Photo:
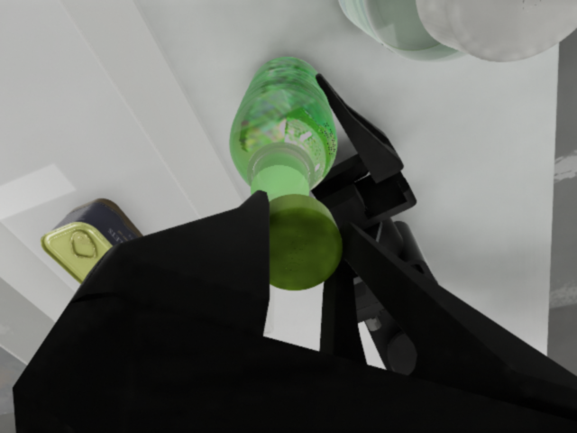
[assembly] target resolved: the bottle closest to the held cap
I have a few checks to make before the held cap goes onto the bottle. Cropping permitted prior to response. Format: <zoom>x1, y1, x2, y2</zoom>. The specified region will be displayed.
<zoom>150, 110, 360, 320</zoom>
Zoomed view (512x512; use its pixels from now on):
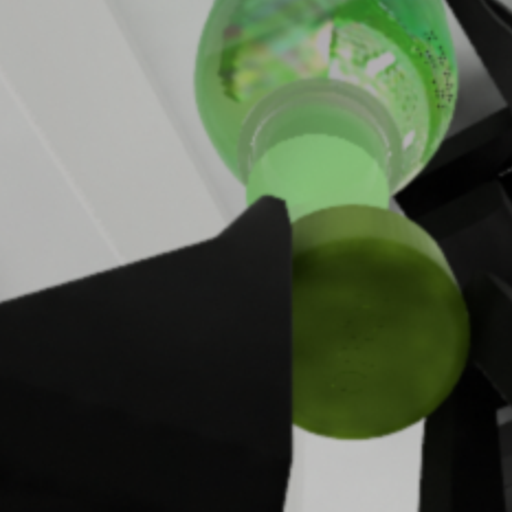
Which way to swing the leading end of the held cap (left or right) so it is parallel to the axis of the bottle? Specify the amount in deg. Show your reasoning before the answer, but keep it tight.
Leading end at [350, 303]
10 mm back along its center line: [357, 335]
If it were straight, that would be at [349, 349]
The difference has a component of 6.4 px right
At about 7.46 px/mm, that's 6.4 / 7.46 = 0.9 mm
Its back end leans asin(0.9 / 10) = 5° that way, so its leading end points left
Answer: Right, 5°
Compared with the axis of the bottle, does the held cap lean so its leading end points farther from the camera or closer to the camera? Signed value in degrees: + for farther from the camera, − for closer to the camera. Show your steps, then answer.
If it were straight, the held cap would be seen about 38° from end-on
It's seen about 26° from end-on
Its back end leans 38 - 26 = 12° closer to the camera, so its leading end points farther from the camera
Answer: 12
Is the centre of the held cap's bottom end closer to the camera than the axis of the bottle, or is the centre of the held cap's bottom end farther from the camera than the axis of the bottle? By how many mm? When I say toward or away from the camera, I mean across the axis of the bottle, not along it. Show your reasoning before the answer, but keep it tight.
Leading end at [350, 303], bottle at [317, 199]
Gap along the axis ≈ 32.9 mm
Pushed straight on, it lands at [352, 190]
Its miss has a component of 11.1 px closer to the camera
Scale that way ≈ 4.85 px/mm
Offset = 11.1 / 4.85 = 2.3 mm
Answer: Closer, 2.3 mm
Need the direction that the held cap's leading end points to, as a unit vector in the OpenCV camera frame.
[-0.07, -0.38, 0.92]
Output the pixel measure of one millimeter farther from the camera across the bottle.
4.8
